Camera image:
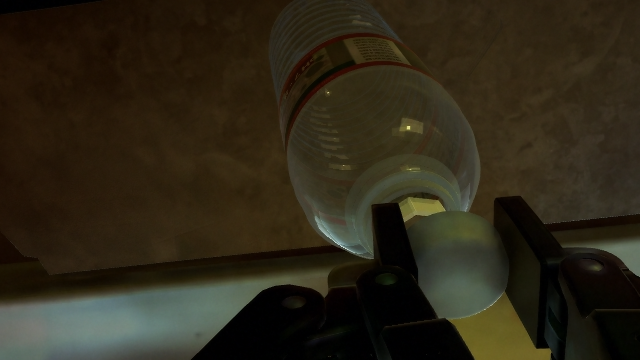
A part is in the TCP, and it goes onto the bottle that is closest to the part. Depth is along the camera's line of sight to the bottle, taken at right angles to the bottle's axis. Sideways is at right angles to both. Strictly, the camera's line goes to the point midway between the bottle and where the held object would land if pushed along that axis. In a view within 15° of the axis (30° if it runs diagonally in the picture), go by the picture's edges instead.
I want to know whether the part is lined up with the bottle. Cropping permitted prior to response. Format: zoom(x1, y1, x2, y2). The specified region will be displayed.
zoom(300, 140, 480, 320)
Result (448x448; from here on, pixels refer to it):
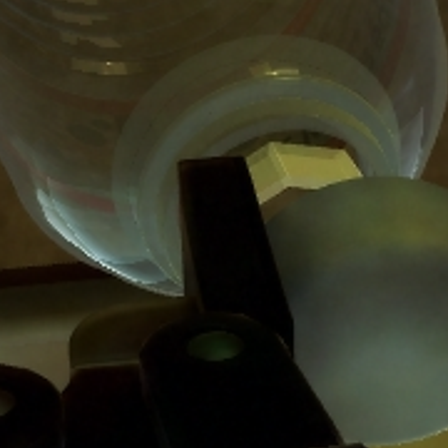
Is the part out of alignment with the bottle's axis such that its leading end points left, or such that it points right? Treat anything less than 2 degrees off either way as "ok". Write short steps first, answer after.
Leading end at [368, 284]
10 mm back along its center line: [385, 346]
If it were straight, that would be at [398, 342]
The difference has a component of 13.0 px left
At about 10.11 px/mm, that's 13.0 / 10.11 = 1.3 mm
Its rear end leans asin(1.3 / 10) = 7° that way, so its leading end points right
=> right
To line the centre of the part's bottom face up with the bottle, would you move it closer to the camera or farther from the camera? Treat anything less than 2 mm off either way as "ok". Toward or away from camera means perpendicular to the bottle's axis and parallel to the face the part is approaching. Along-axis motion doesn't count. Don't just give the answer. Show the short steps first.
Leading end at [368, 284], bottle at [300, 260]
Gap along the axis ≈ 10.5 mm
Pushed straight on, it lands at [339, 230]
Its miss has a component of 10.1 px closer to the camera
Scale that way ≈ 7.23 px/mm
Offset = 10.1 / 7.23 = 1.4 mm
=> ok
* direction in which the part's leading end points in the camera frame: [-0.01, -0.52, 0.85]
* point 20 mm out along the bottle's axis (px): [353, 371]
